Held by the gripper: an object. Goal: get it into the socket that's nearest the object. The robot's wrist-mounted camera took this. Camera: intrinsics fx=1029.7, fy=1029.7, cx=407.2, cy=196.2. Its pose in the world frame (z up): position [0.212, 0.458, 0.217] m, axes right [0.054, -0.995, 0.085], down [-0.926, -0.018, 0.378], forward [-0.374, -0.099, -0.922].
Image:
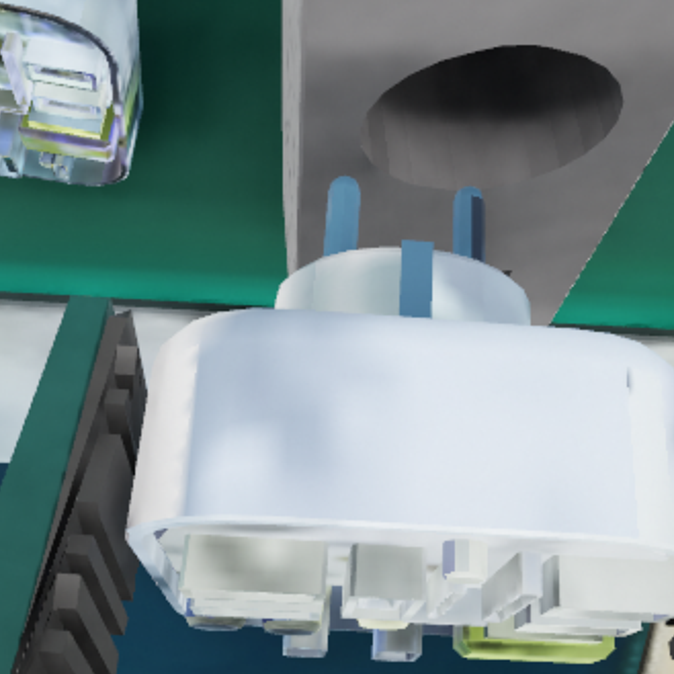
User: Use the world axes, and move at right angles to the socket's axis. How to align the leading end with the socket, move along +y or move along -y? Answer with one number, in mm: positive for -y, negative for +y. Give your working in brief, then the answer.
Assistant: Move right ≈ 13.9 mm, along [0.21, -0.97, 0.07]
Move to the far side ≈ -3.3 mm, along [-0.74, -0.21, -0.64]
y: 13.9 × -0.97 + -3.3 × -0.21 = -12.8 mm
=> 12.8
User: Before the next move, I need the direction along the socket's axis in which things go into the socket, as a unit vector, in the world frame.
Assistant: [0.63, 0.08, -0.77]
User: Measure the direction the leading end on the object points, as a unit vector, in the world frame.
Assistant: [0.63, -0.07, -0.77]
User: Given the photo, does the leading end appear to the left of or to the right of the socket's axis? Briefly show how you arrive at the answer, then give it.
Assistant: Leading end at [407, 184], socket at [491, 125]
Gap along the axis ≈ 5.9 mm
Pushed straight in, it lands at [403, 150]
Its miss has a component of 90.9 px left
Scale that way ≈ 6.53 px/mm
Offset = 90.9 / 6.53 = 13.9 mm
=> Left
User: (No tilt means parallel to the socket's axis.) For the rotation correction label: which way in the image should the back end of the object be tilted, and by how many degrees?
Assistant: Right, 8°
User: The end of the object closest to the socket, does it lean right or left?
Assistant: It leans right.
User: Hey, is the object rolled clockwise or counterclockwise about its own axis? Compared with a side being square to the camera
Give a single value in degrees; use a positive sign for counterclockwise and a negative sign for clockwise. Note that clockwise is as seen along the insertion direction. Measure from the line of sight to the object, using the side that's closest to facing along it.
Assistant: -5
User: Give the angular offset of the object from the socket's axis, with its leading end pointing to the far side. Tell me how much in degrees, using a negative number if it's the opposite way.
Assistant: 2
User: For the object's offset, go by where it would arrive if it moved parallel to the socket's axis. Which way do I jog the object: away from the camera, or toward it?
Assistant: toward
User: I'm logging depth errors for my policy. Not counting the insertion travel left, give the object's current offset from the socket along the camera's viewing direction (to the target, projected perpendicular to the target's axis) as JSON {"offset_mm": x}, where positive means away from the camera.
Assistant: {"offset_mm": 3.3}
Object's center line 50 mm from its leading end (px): [394, 521]
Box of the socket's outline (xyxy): [359, 45, 623, 190]
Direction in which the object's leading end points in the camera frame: [0.03, -0.87, 0.49]
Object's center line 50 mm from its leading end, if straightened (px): [451, 520]
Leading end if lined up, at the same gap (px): [497, 159]
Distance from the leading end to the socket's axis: 14.3 mm
